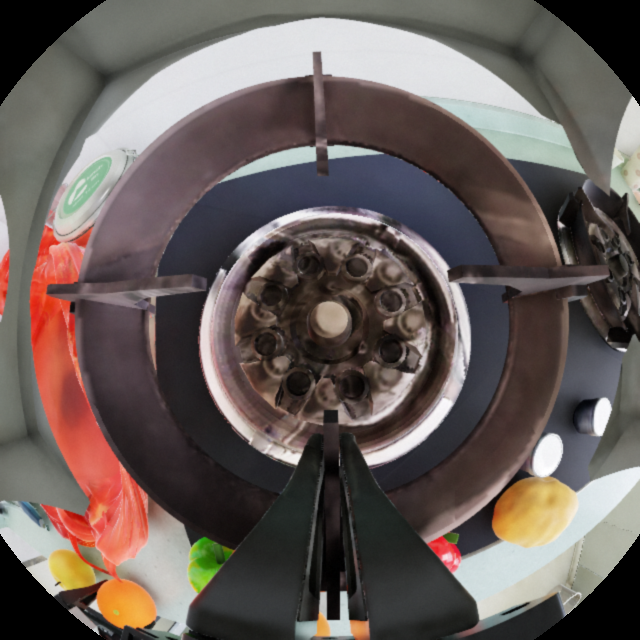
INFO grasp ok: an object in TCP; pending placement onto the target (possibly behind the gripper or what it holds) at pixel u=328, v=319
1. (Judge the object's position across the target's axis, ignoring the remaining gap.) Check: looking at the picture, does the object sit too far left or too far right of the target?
Too far right

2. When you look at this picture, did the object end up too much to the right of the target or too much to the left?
right

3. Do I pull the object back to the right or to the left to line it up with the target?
left

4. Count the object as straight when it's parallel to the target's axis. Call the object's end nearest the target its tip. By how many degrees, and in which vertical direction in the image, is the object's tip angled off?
6° up

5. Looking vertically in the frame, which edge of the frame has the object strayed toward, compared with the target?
The bottom edge
